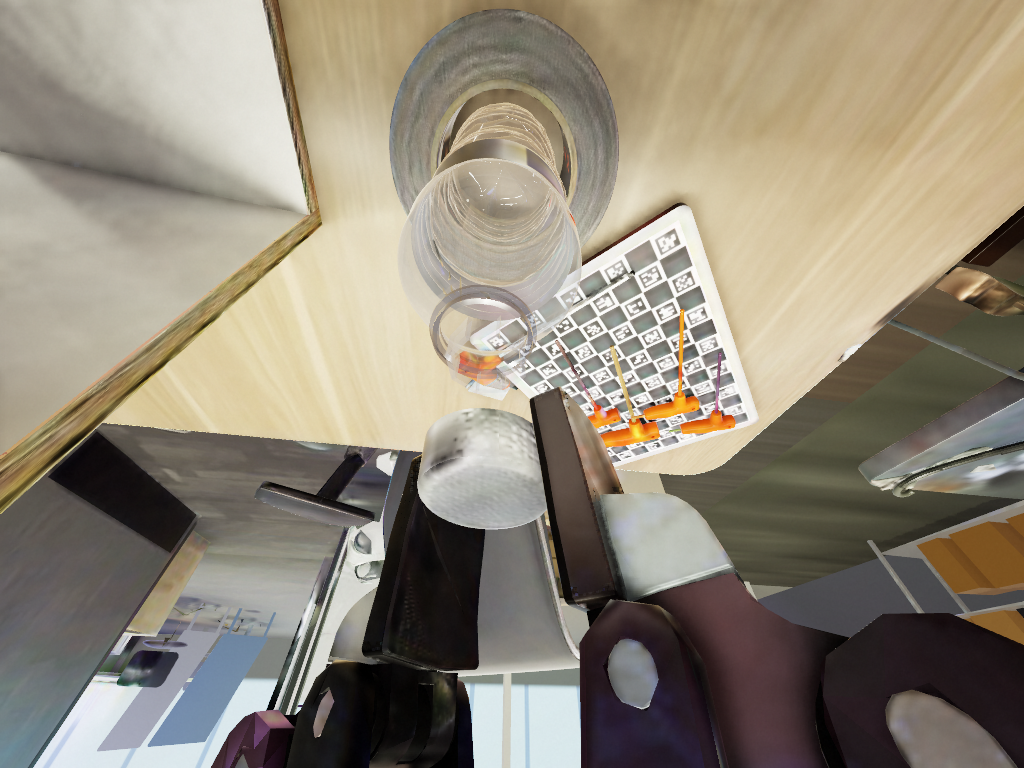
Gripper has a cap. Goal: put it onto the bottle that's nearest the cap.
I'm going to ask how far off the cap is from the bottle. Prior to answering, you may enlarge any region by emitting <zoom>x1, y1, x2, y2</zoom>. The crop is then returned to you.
<zoom>410, 290, 670, 550</zoom>
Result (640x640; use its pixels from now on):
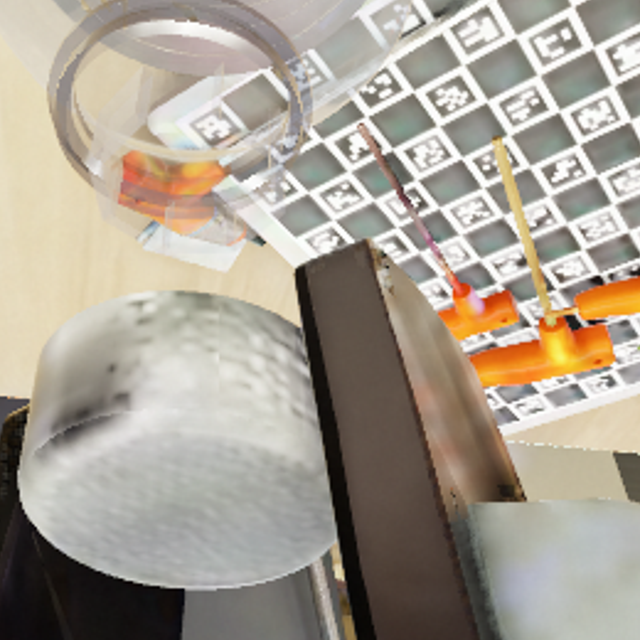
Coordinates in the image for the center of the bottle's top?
[189, 188]
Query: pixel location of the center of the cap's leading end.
[189, 395]
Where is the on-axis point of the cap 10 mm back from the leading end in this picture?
[181, 500]
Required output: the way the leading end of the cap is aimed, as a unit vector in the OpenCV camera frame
[0.01, -0.66, 0.75]
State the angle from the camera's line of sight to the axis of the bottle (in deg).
42.5
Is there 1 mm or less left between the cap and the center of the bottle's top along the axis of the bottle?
No
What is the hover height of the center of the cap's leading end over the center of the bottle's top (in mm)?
23.4
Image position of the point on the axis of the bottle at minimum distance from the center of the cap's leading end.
[171, 375]
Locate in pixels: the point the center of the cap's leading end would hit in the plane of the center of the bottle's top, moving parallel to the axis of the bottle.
[203, 209]
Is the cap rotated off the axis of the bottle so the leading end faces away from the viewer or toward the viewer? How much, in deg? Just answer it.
4.2° away
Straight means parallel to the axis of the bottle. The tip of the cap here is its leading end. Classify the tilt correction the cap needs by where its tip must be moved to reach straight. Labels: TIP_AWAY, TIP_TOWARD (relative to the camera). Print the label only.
TIP_TOWARD
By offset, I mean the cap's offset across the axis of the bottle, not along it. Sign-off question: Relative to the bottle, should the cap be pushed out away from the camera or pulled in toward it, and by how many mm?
In toward the camera, 2.8 mm
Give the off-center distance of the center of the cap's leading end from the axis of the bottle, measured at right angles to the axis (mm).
3.3
